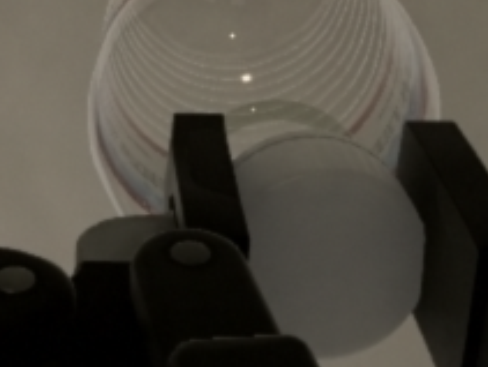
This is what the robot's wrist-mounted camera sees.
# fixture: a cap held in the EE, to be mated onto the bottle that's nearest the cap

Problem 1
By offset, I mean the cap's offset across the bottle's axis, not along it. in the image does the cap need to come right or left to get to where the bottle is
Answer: left
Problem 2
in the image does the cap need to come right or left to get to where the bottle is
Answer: left
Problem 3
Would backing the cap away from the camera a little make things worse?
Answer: No
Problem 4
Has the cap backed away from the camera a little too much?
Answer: No
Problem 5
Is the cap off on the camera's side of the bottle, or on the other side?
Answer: the camera's side
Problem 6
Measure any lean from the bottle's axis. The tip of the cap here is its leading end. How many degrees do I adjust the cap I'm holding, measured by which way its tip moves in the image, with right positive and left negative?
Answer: 4°
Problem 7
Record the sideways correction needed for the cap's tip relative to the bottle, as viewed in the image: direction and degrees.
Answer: Right, 4°
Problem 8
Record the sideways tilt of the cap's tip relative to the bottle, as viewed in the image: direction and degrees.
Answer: Left, 4°
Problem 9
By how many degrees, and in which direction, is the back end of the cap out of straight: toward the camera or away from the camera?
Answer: 2°, toward the camera
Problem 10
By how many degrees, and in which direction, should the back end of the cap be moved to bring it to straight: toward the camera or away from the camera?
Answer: 2°, away from the camera
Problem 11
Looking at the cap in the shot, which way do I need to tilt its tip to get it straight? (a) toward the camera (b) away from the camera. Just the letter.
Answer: a
